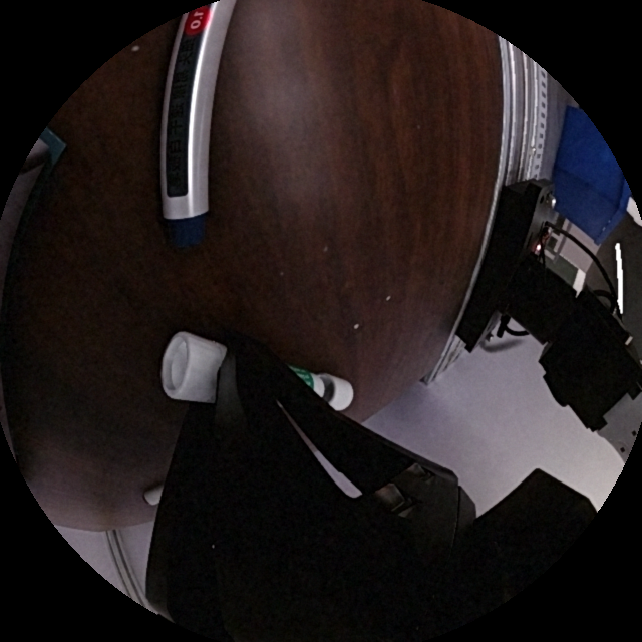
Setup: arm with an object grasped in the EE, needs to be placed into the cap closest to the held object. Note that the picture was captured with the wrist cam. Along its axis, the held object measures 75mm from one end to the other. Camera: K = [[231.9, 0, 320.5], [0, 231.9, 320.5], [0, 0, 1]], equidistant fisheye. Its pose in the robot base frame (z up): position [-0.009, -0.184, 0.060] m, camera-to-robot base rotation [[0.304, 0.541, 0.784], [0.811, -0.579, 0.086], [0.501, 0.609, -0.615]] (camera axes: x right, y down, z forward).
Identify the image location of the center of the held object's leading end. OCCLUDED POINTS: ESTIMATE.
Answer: [312, 389]
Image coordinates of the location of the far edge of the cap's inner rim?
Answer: [307, 388]
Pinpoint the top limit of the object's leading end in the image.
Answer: [314, 375]
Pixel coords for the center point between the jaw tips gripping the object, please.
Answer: [231, 362]
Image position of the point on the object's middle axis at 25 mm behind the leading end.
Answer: [282, 385]
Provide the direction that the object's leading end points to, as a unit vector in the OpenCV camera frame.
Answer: [0.47, 0.31, 0.82]
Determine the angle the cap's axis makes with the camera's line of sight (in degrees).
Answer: 32.8
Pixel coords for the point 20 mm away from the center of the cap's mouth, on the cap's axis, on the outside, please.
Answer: [296, 385]
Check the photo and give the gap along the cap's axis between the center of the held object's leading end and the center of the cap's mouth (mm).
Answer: 3.5
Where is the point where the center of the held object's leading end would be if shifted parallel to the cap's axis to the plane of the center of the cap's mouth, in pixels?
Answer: [316, 390]
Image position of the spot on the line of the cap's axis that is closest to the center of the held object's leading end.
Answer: [316, 390]
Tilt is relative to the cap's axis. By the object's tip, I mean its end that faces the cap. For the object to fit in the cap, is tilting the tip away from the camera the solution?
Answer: No
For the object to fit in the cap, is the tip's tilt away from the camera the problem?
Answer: Yes
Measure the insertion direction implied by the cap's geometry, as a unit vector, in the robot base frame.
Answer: [0.96, 0.29, 0.00]
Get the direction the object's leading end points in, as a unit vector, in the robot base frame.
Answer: [0.96, 0.27, -0.08]
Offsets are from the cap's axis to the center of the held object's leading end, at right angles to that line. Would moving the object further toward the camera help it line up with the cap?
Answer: Yes
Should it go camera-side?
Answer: Yes.
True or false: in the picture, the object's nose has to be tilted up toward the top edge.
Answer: False
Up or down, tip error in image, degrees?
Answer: Up 2.5°
